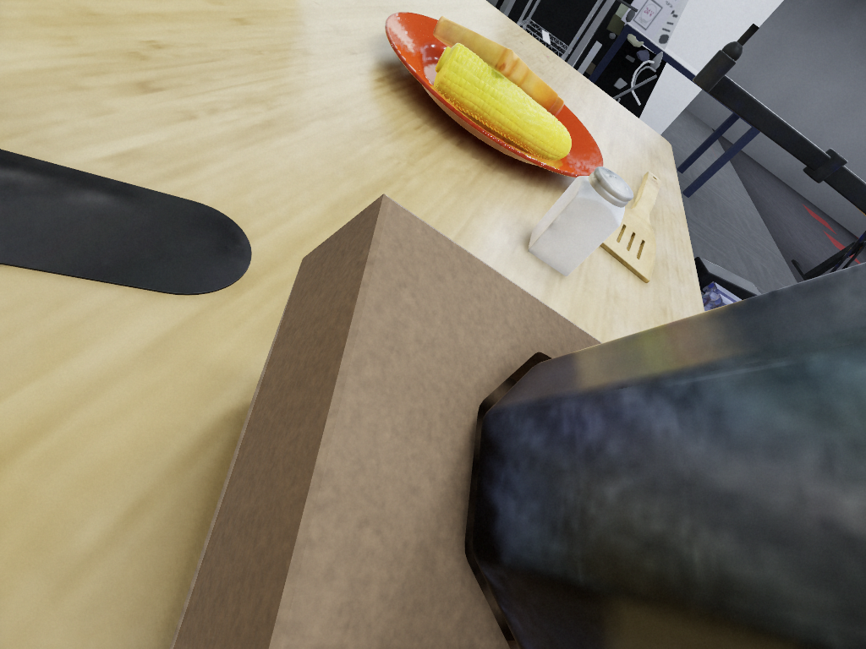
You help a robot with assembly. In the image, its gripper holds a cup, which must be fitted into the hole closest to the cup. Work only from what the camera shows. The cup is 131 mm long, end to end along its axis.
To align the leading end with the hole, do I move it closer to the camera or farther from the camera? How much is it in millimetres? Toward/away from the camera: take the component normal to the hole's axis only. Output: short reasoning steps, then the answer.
Leading end at x=561, y=501, hole at x=567, y=498
Gap along the axis ≈ 1.6 mm
Pushed straight in, it lands at x=554, y=500
Its miss has a component of 13.8 px closer to the camera
Scale that way ≈ 2.81 px/mm
Offset = 13.8 / 2.81 = 4.9 mm
Answer: farther, 4.9 mm
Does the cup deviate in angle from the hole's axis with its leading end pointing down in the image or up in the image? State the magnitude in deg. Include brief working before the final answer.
Leading end at x=561, y=501
30 mm back along its center line: x=741, y=512
If it were straight, that would be at x=741, y=516
The difference has a component of 3.7 px up in the image
At about 7.61 px/mm, that's 3.7 / 7.61 = 0.5 mm
Its rear end leans asin(0.5 / 30) = 1° that way, so its leading end points down in the image
Answer: down, 1 degree
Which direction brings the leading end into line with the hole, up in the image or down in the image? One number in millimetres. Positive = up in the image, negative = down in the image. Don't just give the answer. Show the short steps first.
Leading end at x=561, y=501, hole at x=567, y=498
Gap along the axis ≈ 1.6 mm
Pushed straight in, it lands at x=554, y=500
Its miss has a component of 2.9 px down in the image
Scale that way ≈ 5.31 px/mm
Offset = 2.9 / 5.31 = 0.5 mm
Answer: 0.5
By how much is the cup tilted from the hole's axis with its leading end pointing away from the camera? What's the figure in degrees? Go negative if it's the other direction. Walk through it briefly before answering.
If it were straight, the cup would be seen about 57° from end-on
It's seen about 58° from end-on
Its rear end leans 58 - 57 = 1° farther from the camera, so its leading end points closer to the camera
Answer: -1
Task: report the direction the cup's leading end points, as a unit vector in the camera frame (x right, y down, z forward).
[-0.67, 0.24, 0.70]
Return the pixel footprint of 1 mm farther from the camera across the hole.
2.7
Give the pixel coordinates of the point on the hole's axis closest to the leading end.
x=574, y=499
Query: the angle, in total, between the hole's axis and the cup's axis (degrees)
1 degree
